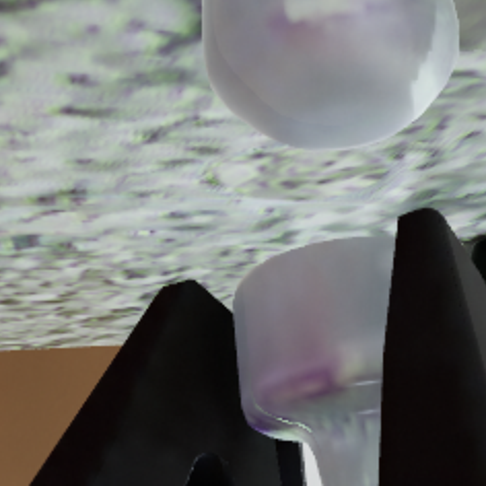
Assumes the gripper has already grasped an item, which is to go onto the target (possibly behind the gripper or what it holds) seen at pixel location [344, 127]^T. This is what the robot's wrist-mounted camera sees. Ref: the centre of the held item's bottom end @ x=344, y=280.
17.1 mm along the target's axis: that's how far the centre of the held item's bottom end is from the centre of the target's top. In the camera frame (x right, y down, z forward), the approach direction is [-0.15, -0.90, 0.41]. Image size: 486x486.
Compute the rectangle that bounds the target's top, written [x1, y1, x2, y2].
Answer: [267, 91, 419, 157]
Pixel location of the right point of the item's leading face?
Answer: x=454, y=264
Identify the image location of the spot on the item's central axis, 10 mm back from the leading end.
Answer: x=356, y=377
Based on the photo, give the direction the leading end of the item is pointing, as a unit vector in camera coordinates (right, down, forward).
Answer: [-0.15, -0.83, 0.54]
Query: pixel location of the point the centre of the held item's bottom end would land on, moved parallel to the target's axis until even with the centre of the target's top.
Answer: x=325, y=129
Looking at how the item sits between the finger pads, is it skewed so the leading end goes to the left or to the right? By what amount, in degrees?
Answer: 0 degrees
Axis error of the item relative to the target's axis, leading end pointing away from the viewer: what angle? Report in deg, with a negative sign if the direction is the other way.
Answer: 8
